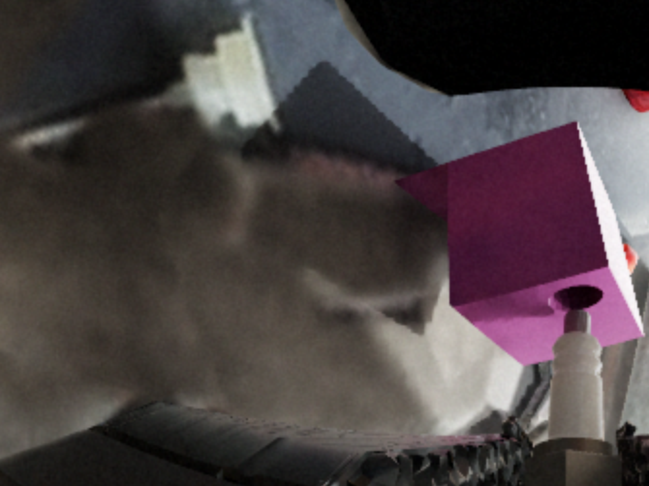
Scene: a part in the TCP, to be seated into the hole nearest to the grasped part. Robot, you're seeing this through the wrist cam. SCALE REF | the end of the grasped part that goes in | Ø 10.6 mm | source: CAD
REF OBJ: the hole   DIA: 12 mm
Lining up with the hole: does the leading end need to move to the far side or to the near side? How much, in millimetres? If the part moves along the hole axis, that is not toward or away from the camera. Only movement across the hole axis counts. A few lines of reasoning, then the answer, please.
Leading end at [577, 315], hole at [575, 298]
Gap along the axis ≈ 1.9 mm
Pushed straight in, it lands at [576, 307]
Its miss has a component of 8.8 px to the far side
Scale that way ≈ 1.98 px/mm
Offset = 8.8 / 1.98 = 4.4 mm
Final answer: near side, 4.4 mm
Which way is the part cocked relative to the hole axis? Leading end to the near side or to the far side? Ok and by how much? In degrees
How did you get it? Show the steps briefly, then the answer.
If it were straight, the part would be seen about 65° from end-on
It's seen about 56° from end-on
Its tail end leans 65 - 56 = 9° to the near side, so its leading end points to the far side
Final answer: far side, 9°
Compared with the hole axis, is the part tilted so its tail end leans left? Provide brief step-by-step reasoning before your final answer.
Leading end at [577, 315]
30 mm back along its center line: [575, 441]
If it were straight, that would be at [600, 445]
The difference has a component of 23.7 px left
At about 5.17 px/mm, that's 23.7 / 5.17 = 4.6 mm
Its tail end leans asin(4.6 / 30) = 9° that way, so its leading end points right
Final answer: yes
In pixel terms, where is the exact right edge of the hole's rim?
[603, 293]
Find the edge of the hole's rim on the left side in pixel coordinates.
[548, 303]
